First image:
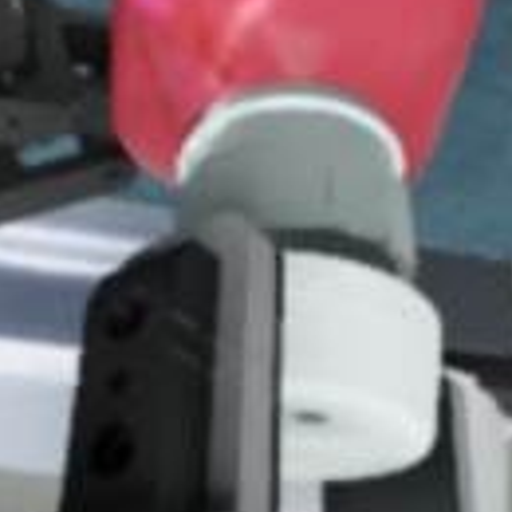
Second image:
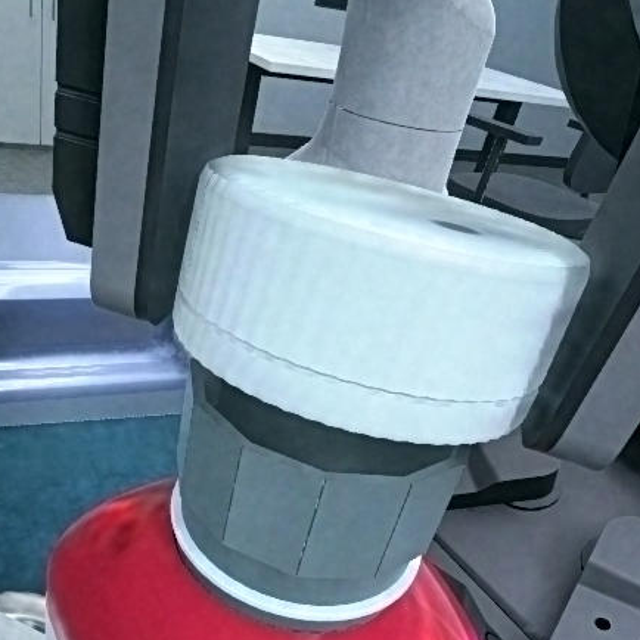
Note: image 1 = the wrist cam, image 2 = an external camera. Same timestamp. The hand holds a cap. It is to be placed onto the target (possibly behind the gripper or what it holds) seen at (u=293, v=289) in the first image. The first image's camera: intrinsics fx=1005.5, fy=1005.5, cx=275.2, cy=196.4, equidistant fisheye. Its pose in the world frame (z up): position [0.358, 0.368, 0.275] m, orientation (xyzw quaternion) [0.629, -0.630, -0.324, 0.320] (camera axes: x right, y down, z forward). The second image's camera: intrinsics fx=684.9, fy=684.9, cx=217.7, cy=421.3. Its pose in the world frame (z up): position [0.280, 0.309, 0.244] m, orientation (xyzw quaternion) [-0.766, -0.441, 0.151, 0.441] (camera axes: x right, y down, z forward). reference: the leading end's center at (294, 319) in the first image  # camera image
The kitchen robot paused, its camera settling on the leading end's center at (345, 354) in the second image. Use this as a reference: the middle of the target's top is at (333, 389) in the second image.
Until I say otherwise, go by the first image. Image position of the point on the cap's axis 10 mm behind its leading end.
(286, 386)
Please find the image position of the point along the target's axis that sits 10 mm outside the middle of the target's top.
(293, 351)
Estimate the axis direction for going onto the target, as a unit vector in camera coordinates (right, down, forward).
[0.00, -0.81, 0.58]
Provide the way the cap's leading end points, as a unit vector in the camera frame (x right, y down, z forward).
[0.11, -0.85, 0.52]
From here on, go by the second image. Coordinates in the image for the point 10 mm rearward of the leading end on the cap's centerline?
(371, 271)
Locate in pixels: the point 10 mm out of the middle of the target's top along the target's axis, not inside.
(355, 315)
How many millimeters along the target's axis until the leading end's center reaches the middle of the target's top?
5.2 mm
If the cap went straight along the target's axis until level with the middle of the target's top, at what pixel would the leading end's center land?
(334, 391)
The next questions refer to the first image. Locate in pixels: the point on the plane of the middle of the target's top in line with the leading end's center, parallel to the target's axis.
(294, 288)
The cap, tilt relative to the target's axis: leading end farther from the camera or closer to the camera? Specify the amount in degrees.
4.2 degrees closer
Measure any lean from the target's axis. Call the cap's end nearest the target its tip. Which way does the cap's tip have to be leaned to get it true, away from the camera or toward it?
Away
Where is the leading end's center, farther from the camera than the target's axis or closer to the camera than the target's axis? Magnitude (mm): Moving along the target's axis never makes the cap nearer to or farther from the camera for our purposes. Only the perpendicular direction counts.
0.3 mm closer
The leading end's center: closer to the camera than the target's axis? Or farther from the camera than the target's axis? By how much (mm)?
0.3 mm closer
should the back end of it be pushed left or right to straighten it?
right
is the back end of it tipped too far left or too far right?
left
